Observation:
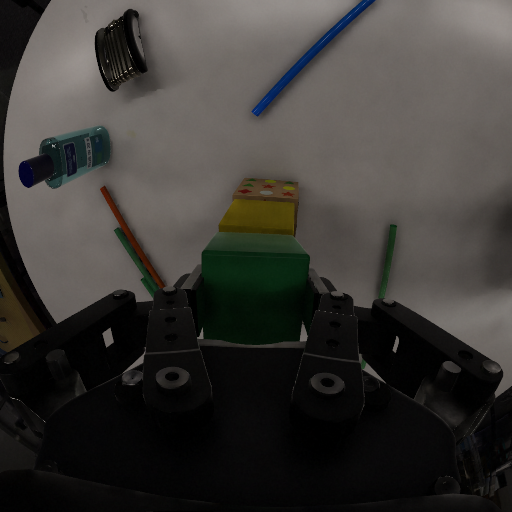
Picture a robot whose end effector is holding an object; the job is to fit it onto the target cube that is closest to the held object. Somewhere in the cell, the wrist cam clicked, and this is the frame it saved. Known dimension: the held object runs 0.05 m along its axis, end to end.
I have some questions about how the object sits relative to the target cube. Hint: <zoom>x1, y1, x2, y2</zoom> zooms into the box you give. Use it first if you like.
<zoom>150, 210, 340, 400</zoom>
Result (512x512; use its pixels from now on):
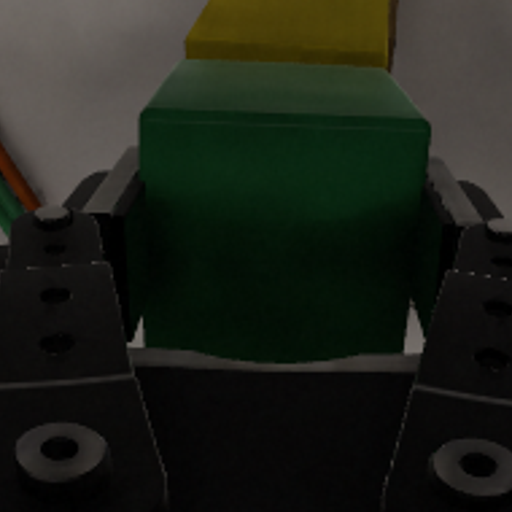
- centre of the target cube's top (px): (281,132)
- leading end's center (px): (277,162)
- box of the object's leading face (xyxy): [175, 57, 387, 258]
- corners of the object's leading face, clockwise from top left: (177,57), (387,66), (369,258), (175,250)
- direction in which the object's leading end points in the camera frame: [-0.02, -0.26, 0.97]
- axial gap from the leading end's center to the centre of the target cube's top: 13.0 mm
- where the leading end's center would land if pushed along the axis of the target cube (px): (285,133)

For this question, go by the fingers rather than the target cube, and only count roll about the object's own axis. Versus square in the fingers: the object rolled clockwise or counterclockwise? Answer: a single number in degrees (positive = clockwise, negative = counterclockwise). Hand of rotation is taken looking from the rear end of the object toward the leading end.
2

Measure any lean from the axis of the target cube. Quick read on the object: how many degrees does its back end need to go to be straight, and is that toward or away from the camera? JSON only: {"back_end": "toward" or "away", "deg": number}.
{"back_end": "away", "deg": 18}

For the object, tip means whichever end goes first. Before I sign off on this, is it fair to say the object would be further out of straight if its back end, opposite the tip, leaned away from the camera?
No

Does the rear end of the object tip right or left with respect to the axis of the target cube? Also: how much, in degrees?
right, 5°

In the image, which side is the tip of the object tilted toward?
Left
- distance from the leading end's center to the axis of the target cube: 0.8 mm
